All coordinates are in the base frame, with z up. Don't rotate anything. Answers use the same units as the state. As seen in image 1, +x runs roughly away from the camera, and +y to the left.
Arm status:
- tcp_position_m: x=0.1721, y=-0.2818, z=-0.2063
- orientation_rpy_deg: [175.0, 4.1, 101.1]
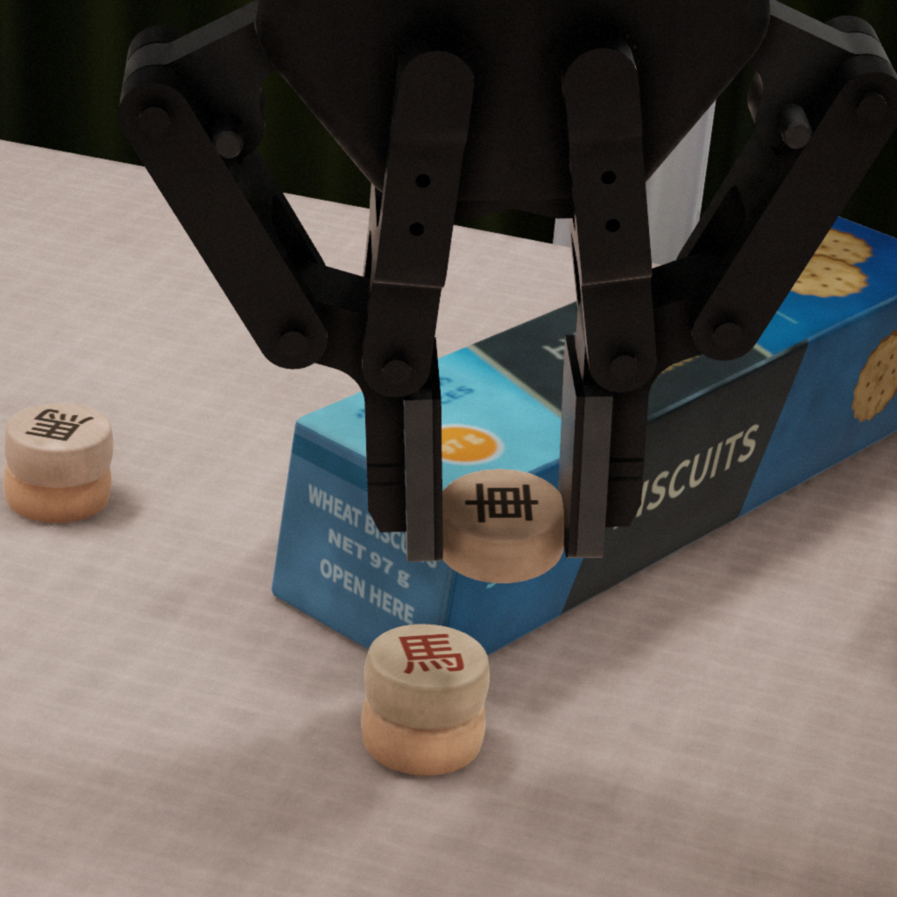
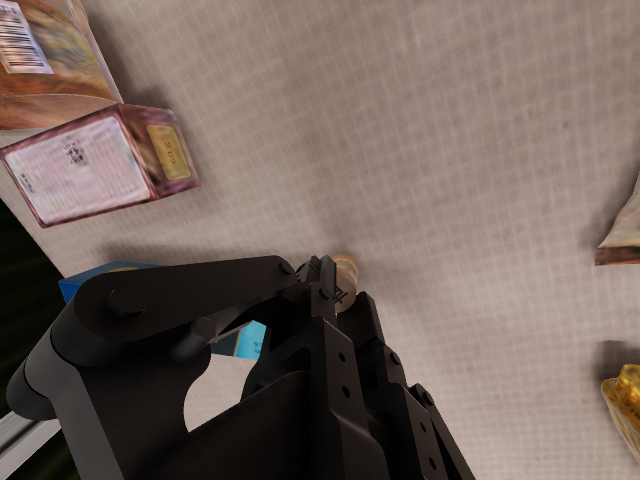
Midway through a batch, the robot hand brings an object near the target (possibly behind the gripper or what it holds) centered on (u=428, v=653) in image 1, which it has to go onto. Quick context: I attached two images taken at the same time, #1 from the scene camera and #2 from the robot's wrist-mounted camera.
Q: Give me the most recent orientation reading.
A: [175.0, 4.1, 101.1]
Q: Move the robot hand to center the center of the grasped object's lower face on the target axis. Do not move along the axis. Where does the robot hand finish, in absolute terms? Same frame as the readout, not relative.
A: x=0.1798, y=-0.2688, z=-0.2063
